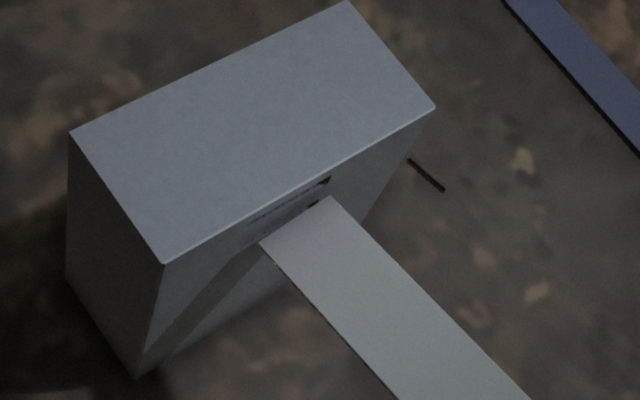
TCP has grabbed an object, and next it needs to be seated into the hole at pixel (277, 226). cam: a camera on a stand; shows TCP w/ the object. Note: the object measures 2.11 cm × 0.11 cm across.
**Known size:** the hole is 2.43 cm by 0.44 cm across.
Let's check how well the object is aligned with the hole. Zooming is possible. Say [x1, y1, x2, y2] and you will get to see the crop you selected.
[190, 50, 540, 400]
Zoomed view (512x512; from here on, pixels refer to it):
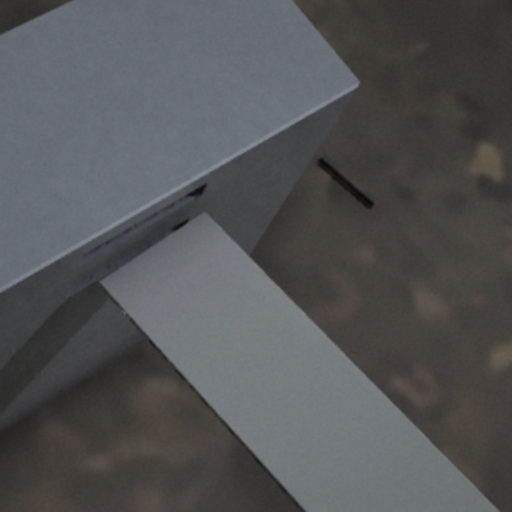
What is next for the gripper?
Tilt the object's tail end 6° left and 15° away from the camera, pivoting on its leading end. Twist it 8° clockwise, as seen from its tail end. Move the object 4.0 mm left and 4.9 mm away from the camera. Then slide it straight in.
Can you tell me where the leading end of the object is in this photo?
(152, 247)
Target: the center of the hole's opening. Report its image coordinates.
(128, 258)
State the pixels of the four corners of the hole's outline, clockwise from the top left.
(69, 288), (189, 217), (183, 229), (64, 299)
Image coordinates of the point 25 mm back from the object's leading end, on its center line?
(254, 355)
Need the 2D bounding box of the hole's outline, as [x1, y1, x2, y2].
[64, 217, 189, 299]
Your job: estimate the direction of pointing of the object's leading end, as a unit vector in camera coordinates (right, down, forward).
[-0.62, -0.63, 0.47]
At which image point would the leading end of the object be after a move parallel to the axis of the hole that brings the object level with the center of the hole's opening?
(143, 236)
